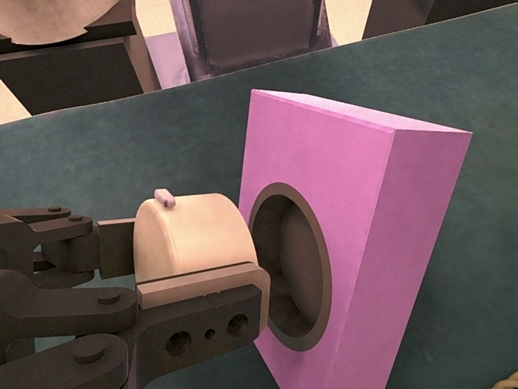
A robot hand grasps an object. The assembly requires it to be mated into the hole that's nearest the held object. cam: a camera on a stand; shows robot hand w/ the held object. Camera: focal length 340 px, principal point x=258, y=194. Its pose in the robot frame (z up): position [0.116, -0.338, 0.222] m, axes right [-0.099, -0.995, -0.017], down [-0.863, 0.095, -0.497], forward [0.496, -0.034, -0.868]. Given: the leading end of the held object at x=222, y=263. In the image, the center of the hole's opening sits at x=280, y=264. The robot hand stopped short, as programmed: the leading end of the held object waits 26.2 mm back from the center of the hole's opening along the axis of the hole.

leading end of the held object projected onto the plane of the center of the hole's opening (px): x=281, y=255
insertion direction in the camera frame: [0.90, -0.05, 0.44]
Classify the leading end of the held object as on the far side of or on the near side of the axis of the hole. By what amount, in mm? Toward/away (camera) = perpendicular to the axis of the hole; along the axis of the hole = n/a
near side, 2 mm
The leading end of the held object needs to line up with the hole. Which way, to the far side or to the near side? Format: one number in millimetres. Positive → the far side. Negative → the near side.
2
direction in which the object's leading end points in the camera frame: [0.84, -0.08, 0.54]
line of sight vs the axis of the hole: 62°
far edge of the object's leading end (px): x=197, y=268
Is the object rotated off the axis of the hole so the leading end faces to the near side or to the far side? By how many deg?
far side, 6°
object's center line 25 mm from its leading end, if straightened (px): x=154, y=273
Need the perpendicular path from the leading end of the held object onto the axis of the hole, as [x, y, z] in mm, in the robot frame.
[-2.7, 0.7, -2.9]
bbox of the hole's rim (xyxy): [251, 194, 322, 337]
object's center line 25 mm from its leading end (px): x=156, y=277
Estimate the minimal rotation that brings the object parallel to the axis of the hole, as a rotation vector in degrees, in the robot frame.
[-5, 1, -5]
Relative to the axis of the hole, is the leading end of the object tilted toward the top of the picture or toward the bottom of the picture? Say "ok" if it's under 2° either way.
up
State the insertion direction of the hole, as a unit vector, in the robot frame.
[0.17, -0.91, -0.37]
